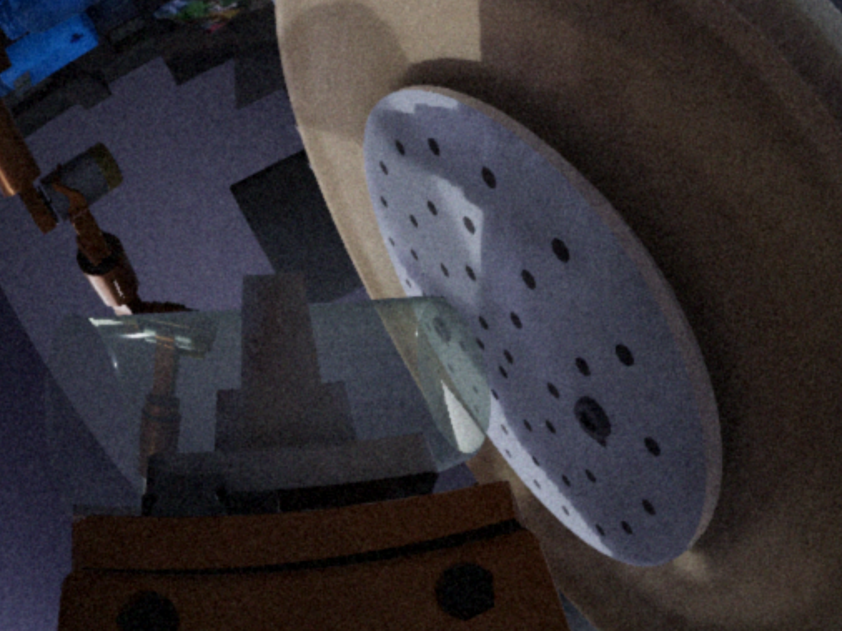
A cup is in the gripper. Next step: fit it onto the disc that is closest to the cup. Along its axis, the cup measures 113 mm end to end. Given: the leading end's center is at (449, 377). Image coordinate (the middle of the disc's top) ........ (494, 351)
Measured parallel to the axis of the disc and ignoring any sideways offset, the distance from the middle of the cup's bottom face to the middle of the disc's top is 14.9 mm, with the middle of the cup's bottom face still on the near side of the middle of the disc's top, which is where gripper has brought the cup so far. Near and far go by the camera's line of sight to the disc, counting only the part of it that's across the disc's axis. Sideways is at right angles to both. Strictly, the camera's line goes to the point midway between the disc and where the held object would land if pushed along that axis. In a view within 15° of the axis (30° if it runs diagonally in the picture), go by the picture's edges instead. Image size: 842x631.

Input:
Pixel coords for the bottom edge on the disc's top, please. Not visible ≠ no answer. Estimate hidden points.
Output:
(611, 560)
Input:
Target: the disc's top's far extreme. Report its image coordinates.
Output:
(449, 379)
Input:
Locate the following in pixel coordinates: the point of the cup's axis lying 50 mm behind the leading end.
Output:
(300, 410)
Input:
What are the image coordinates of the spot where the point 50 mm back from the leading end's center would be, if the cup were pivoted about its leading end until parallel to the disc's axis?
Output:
(316, 453)
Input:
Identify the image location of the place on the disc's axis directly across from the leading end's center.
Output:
(455, 376)
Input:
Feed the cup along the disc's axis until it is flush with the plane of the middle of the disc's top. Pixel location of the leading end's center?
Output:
(486, 354)
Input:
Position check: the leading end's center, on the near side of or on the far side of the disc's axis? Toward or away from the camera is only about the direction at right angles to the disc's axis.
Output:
Far side
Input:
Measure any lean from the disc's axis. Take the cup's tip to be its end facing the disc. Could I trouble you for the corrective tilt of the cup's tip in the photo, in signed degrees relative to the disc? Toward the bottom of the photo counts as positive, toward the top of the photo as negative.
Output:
-15.8°
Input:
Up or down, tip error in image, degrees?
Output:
Down 15.8°
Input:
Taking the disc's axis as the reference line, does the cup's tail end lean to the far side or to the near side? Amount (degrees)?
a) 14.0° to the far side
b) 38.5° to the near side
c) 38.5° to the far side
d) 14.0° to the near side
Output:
d
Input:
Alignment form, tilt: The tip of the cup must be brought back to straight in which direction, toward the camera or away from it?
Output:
The tip must be brought back 14.0° toward the camera.
